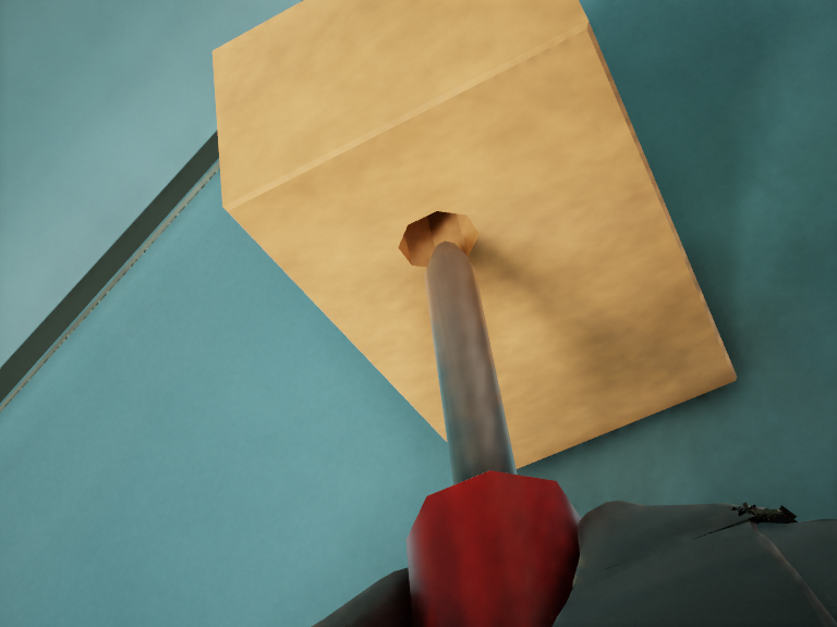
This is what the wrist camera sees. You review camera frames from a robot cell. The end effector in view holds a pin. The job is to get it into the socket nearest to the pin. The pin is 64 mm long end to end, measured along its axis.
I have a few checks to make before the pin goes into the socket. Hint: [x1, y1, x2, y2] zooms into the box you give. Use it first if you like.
[200, 70, 600, 470]
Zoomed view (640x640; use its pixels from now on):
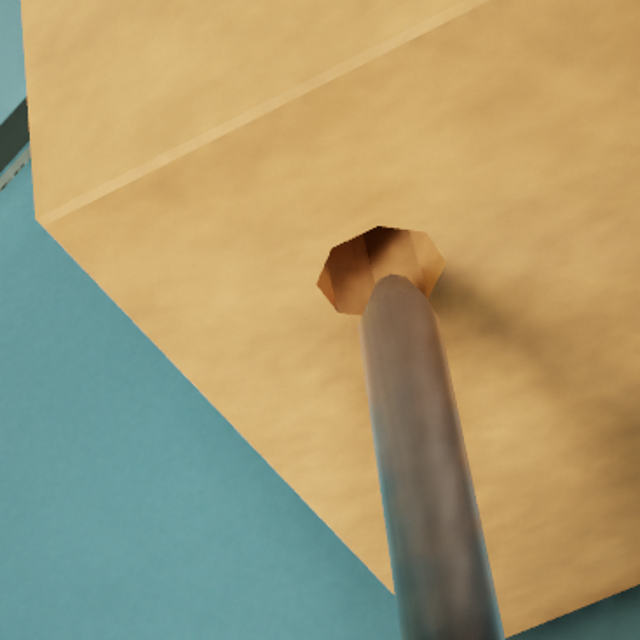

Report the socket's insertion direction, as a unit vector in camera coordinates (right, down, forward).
[-0.17, -0.75, 0.64]

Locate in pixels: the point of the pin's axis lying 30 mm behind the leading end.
(448, 612)

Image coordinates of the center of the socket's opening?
(381, 273)

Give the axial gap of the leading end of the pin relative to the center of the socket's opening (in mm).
1.5 mm

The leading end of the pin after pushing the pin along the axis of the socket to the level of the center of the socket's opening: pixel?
(388, 272)

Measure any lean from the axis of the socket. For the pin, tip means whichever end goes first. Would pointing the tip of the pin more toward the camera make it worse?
No

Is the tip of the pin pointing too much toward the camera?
No

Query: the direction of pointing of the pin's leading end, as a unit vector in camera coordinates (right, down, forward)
[-0.08, -0.63, 0.77]

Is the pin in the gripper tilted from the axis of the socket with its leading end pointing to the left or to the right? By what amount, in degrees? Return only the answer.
right, 3 degrees

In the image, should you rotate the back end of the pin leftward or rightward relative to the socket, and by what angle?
Rightward, 3°

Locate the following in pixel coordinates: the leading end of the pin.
(392, 287)
